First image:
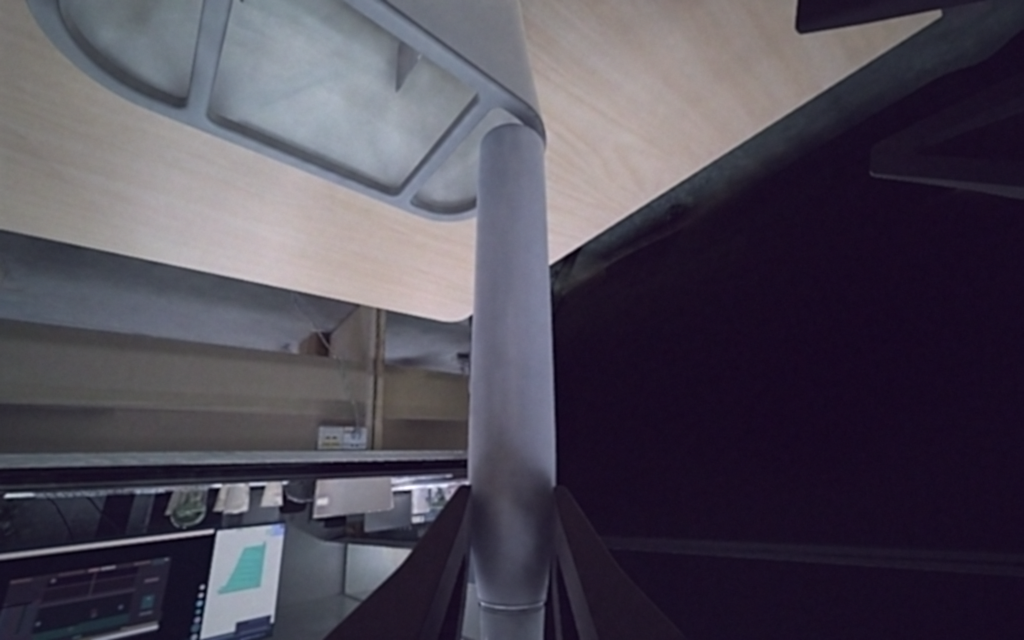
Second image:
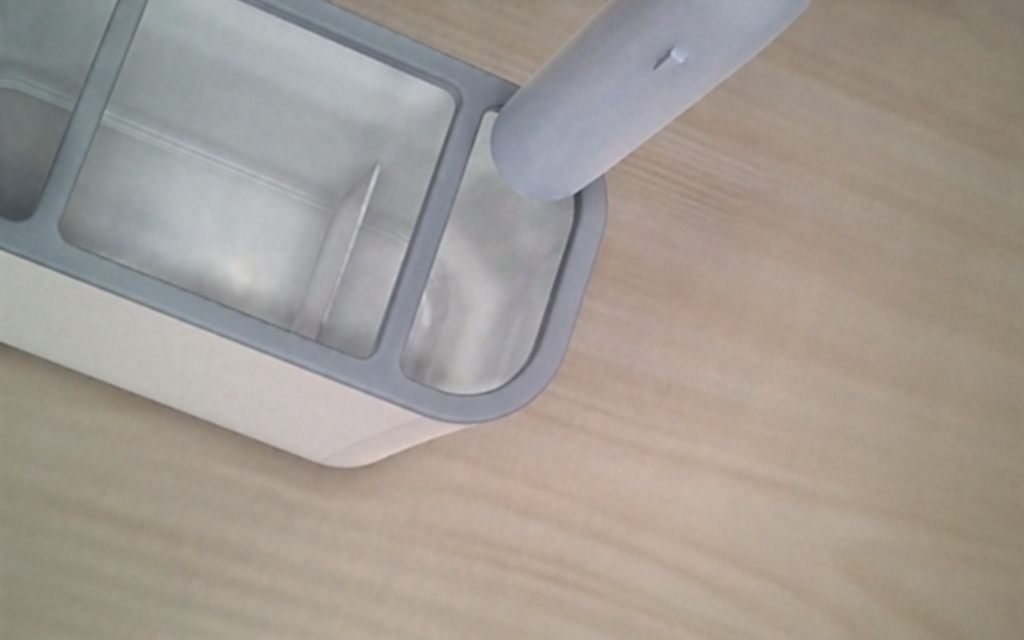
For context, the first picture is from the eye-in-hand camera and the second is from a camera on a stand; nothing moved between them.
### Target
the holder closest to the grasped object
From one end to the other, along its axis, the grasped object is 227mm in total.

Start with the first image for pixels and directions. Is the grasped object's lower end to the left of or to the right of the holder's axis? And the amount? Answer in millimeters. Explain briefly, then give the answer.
Leading end at (511, 147), holder at (473, 175)
Gap along the axis ≈ 5.4 mm
Pushed straight in, it lands at (510, 137)
Its miss has a component of 39.7 px right
Scale that way ≈ 2.45 px/mm
Offset = 39.7 / 2.45 = 16.2 mm
Answer: Right, 16.2 mm
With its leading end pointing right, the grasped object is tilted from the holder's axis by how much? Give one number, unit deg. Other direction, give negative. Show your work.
Leading end at (511, 147)
50 mm back along its center line: (511, 260)
If it were straight, that would be at (524, 260)
The difference has a component of 12.7 px left
At about 2.98 px/mm, that's 12.7 / 2.98 = 4.3 mm
Its rear end leans asin(4.3 / 50) = 5° that way, so its leading end points right
Answer: 5
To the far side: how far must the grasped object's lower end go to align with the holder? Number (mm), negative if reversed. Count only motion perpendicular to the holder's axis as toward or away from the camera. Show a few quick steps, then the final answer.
The first image: leading end at (511, 147), holder at (473, 175)
The second image: leading end at (542, 147), holder at (503, 257)
Let g be the gap along the axis, d the offset away from the first image's camera, and s the offset to the right in the first image
s ≈ 16.2 mm
In the first image it looks -9.5 mm out along the axis: 0.74 g + 0.67 d - 0.04 s = -9.5
In the second image it looks -15.6 mm across the axis (down is positive): 0.98 d + 0.19 s = -15.6
Solving: g = 5.3 mm, d = -19.1 mm
Answer: 19.1
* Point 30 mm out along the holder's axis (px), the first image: (477, 233)
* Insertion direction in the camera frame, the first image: [-0.09, -0.92, 0.38]
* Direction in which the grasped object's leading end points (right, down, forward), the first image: [0.00, -0.92, 0.38]
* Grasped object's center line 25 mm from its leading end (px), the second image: (574, 119)
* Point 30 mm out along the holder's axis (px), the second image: (550, 227)
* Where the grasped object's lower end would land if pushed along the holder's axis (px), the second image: (534, 153)
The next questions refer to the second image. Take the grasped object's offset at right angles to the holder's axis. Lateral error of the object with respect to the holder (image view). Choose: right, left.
Right
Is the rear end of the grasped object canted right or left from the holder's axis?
Left
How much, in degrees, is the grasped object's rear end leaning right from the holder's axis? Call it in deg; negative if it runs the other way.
-5
